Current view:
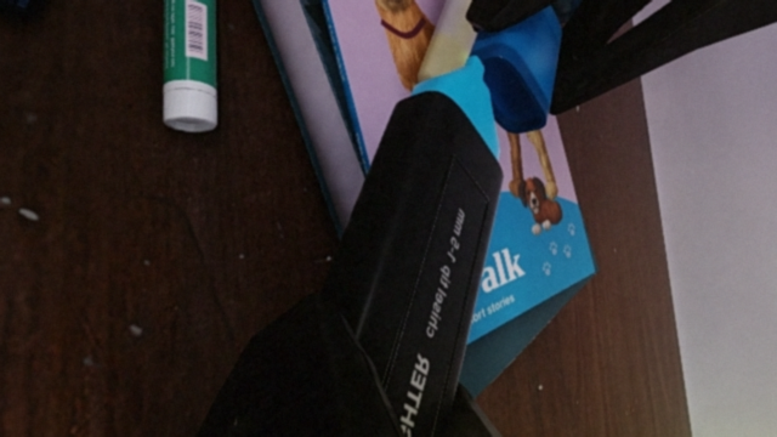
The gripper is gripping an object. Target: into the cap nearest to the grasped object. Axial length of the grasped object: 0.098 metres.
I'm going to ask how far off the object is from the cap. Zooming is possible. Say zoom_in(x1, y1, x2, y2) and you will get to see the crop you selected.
zoom_in(350, 0, 570, 220)
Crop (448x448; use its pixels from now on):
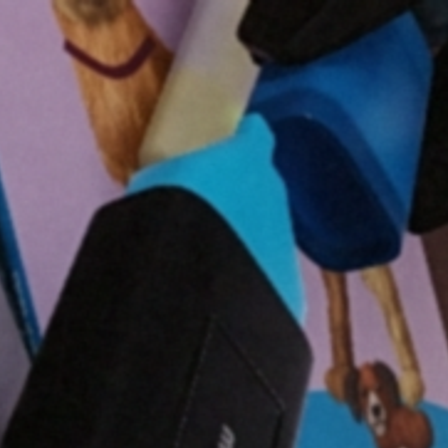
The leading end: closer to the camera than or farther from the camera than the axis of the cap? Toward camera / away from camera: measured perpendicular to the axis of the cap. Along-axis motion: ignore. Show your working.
Leading end at (259, 125), cap at (319, 200)
Gap along the axis ≈ 4.5 mm
Pushed straight in, it lands at (268, 96)
Its miss has a component of 89.5 px closer to the camera
Scale that way ≈ 6.36 px/mm
Offset = 89.5 / 6.36 = 14.1 mm
=> closer
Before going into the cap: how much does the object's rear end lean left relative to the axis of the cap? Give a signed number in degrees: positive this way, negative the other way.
-1
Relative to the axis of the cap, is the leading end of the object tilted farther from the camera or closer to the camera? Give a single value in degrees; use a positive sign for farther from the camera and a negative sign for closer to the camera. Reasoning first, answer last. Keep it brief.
If it were straight, the object would be seen about 45° from end-on
It's seen about 39° from end-on
Its rear end leans 45 - 39 = 6° closer to the camera, so its leading end points farther from the camera
=> 6
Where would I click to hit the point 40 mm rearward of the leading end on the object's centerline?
(168, 420)
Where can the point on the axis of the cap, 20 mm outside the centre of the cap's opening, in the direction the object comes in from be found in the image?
(284, 333)
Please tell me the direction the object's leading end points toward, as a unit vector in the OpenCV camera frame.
[0.29, -0.81, 0.51]
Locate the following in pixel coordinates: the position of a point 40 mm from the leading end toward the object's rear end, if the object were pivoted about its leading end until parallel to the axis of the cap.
(158, 441)
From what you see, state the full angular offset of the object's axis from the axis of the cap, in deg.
6 deg
